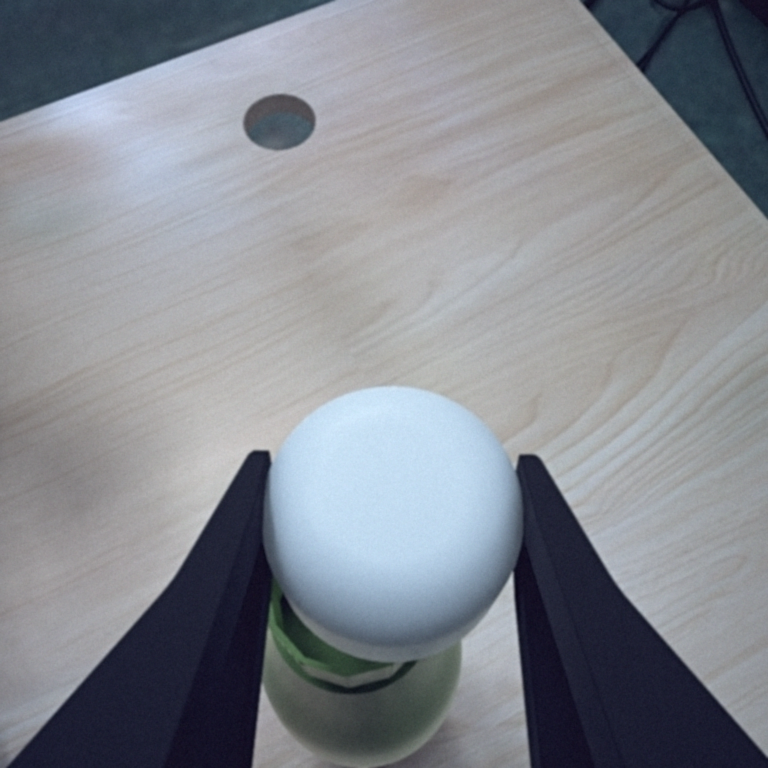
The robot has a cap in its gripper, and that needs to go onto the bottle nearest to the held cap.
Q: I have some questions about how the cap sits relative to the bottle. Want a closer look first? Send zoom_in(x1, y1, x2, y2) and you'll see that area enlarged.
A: zoom_in(130, 318, 580, 768)
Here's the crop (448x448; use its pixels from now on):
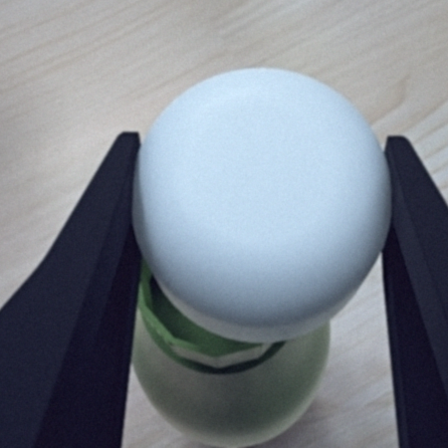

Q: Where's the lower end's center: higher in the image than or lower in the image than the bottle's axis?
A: Higher

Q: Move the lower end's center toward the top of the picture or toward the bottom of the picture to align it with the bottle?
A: Down

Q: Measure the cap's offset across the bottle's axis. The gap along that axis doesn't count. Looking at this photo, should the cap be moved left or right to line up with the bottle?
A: It should be moved left.

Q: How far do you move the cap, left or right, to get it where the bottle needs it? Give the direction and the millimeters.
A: 8 mm left
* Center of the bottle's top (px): (218, 264)
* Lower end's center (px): (259, 221)
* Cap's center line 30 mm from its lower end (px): (264, 172)
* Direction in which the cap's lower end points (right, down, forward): [-0.01, 0.42, 0.91]
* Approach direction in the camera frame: [-0.01, 0.42, 0.91]
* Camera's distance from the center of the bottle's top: 18.3 cm
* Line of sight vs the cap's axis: 14.1°
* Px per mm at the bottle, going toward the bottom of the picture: 4.7
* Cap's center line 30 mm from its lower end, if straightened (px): (263, 173)
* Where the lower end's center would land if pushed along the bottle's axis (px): (257, 252)
